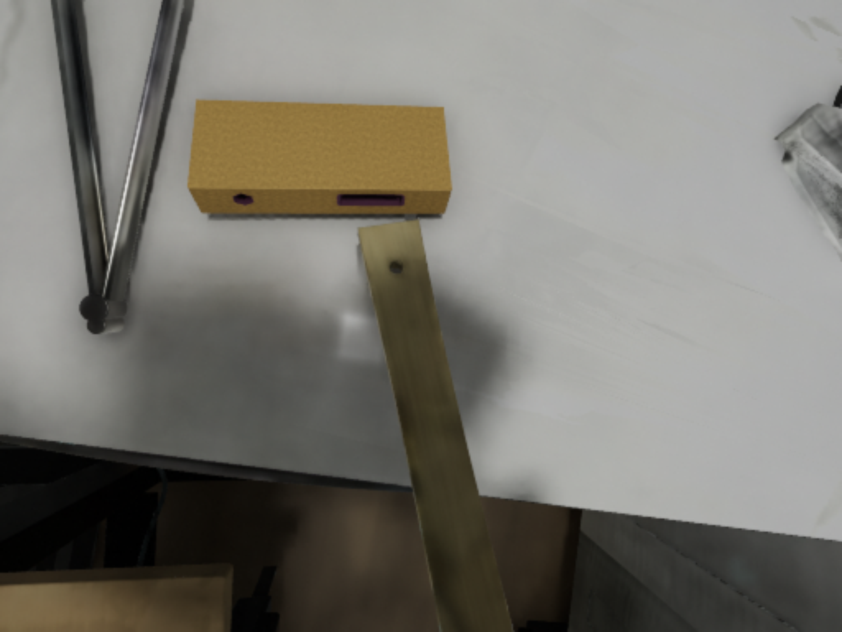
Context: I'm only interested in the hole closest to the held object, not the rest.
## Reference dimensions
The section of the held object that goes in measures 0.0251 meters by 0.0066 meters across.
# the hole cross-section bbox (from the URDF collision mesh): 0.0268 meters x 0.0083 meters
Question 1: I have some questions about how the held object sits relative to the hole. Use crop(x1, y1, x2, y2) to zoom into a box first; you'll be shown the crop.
crop(220, 110, 600, 490)
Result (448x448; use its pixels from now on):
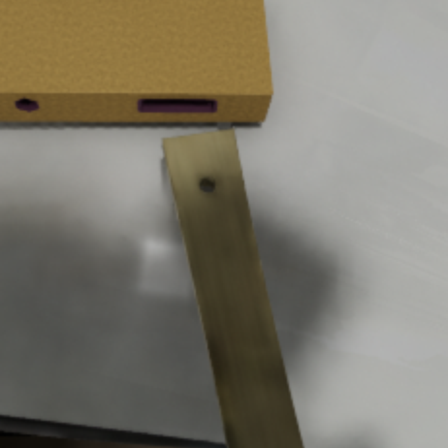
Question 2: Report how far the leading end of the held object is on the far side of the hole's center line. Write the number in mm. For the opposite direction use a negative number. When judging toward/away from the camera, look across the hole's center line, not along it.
-10.2
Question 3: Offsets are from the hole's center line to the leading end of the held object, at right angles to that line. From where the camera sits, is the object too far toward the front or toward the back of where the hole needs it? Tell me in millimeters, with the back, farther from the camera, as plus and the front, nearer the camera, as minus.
-10.2 mm
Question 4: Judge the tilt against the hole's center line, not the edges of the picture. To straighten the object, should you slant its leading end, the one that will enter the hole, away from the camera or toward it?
toward
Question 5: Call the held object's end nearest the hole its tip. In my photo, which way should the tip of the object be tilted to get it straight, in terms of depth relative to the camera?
Toward the camera
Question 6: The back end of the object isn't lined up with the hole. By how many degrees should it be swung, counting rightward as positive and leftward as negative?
-8°
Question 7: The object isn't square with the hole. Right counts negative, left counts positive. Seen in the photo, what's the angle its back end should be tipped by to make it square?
8°
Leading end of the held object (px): x=197, y=136
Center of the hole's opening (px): x=177, y=106
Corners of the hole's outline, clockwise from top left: x=140, y=99, x=215, y=99, x=213, y=112, x=141, y=112
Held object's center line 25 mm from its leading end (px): x=212, y=200
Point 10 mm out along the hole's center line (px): x=178, y=130
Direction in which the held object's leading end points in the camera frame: [-0.21, -0.90, 0.39]
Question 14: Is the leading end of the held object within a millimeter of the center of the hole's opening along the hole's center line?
No
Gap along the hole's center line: 18.7 mm
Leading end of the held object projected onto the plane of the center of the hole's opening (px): x=195, y=89
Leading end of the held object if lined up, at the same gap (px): x=179, y=151
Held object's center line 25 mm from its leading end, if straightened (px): x=201, y=203
